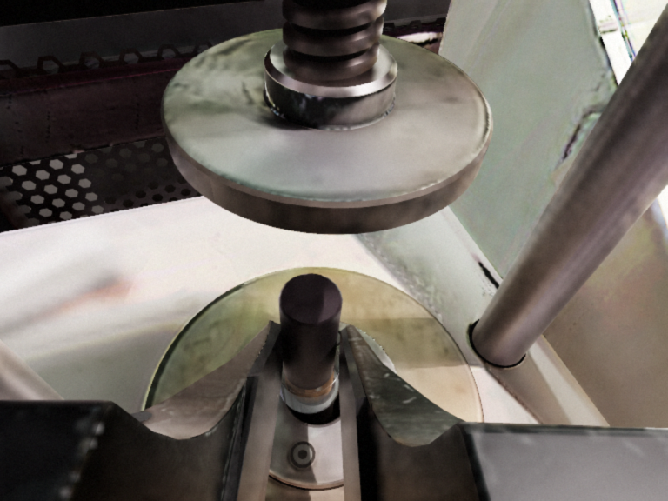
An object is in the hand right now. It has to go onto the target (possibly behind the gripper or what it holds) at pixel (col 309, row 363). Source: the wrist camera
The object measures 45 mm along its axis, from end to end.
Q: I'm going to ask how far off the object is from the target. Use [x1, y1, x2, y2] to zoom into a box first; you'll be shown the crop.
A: [220, 260, 410, 450]
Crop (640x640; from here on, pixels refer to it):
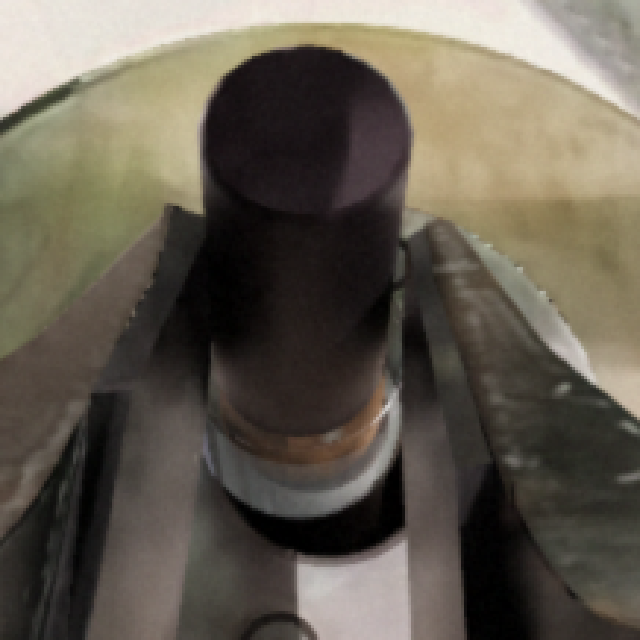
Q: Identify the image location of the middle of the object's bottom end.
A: (299, 358)
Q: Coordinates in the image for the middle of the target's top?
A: (302, 349)
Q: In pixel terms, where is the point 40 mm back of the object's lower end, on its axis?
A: (305, 158)
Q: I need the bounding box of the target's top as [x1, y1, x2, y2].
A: [192, 251, 413, 457]
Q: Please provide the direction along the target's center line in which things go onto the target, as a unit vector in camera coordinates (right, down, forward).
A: [-0.05, 0.65, 0.76]
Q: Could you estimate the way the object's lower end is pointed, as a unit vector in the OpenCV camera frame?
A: [-0.06, 0.63, 0.77]
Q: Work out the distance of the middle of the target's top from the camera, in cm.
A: 16.3 cm
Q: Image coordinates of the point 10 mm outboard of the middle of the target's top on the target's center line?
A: (303, 305)
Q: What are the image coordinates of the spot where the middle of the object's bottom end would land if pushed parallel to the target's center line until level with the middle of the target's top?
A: (299, 367)
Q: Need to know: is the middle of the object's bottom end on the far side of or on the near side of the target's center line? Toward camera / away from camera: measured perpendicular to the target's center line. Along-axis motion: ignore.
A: near side
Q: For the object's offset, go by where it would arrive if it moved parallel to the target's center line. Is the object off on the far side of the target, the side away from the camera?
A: No
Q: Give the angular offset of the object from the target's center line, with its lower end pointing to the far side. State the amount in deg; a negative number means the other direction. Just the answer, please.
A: 1
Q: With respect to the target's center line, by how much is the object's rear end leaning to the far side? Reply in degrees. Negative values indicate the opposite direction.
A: -1
